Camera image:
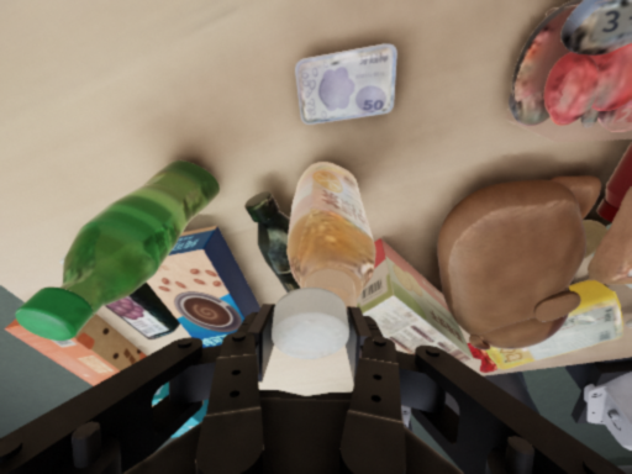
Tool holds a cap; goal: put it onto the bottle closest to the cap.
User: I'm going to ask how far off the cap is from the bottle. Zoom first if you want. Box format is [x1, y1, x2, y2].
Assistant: [240, 220, 410, 390]
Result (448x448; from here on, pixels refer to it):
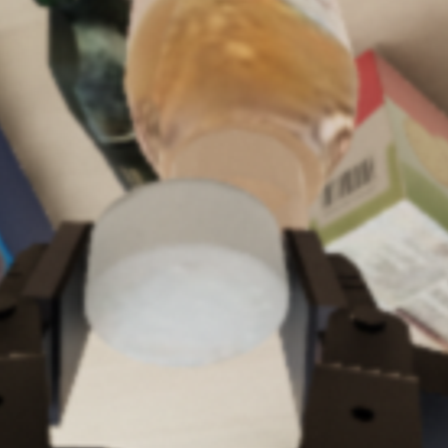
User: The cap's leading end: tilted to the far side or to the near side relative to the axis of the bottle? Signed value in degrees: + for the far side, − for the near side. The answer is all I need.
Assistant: -1
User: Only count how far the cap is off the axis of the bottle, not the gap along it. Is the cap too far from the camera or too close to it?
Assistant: Too close to the camera, by 11.2 mm.
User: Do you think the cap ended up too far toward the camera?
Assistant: Yes
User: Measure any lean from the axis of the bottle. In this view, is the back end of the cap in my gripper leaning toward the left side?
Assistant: No
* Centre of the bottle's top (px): (236, 222)
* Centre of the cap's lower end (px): (185, 241)
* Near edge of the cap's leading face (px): (185, 174)
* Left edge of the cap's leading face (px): (90, 243)
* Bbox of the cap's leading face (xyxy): [91, 175, 279, 298]
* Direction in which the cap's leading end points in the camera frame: [-0.04, -0.59, 0.81]
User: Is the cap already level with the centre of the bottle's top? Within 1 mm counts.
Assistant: No
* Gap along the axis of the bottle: 15.3 mm
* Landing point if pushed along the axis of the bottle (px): (189, 186)
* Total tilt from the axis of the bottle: 5°
